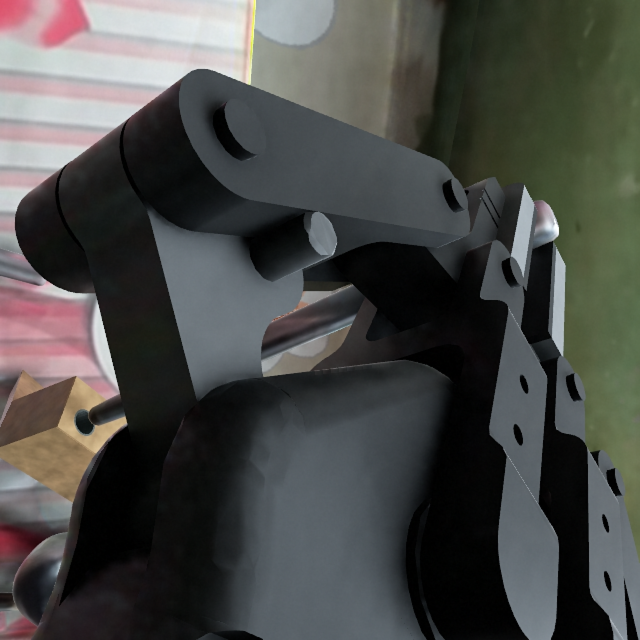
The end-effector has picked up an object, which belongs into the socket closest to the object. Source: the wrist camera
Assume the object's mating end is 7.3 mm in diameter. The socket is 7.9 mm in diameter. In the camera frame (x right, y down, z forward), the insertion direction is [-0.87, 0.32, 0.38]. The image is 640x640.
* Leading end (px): (94, 417)
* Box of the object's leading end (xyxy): [86, 407, 102, 426]
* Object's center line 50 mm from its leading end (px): (203, 369)
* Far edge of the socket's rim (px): (92, 419)
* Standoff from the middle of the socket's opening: 5.6 mm
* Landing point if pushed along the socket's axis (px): (82, 421)
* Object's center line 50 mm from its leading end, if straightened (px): (216, 373)

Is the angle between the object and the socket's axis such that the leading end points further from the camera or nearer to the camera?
Further

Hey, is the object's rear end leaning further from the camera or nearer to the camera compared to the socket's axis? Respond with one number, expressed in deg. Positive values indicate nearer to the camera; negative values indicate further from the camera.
6

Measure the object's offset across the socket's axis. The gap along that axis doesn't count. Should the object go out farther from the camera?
Yes

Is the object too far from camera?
No

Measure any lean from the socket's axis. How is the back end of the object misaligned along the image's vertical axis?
Tilted up

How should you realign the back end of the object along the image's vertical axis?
Tilt it down
